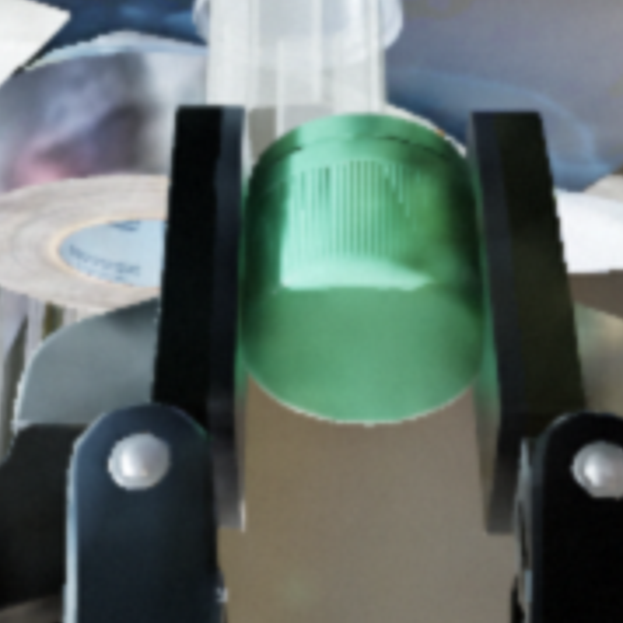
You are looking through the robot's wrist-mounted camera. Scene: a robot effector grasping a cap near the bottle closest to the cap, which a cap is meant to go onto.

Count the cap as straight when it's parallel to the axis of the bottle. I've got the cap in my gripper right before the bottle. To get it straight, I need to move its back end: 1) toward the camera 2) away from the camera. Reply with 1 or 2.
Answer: 2
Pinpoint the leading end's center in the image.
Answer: (360, 195)
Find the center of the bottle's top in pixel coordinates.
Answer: (297, 137)
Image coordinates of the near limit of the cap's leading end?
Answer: (362, 111)
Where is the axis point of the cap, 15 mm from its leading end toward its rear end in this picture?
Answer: (363, 304)
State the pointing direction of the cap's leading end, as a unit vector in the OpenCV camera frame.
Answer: [0.03, -0.62, 0.78]
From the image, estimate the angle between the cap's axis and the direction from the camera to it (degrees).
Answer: 46.4
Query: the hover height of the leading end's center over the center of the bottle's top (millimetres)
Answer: 7
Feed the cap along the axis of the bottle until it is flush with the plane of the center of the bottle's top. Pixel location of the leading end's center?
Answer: (360, 134)
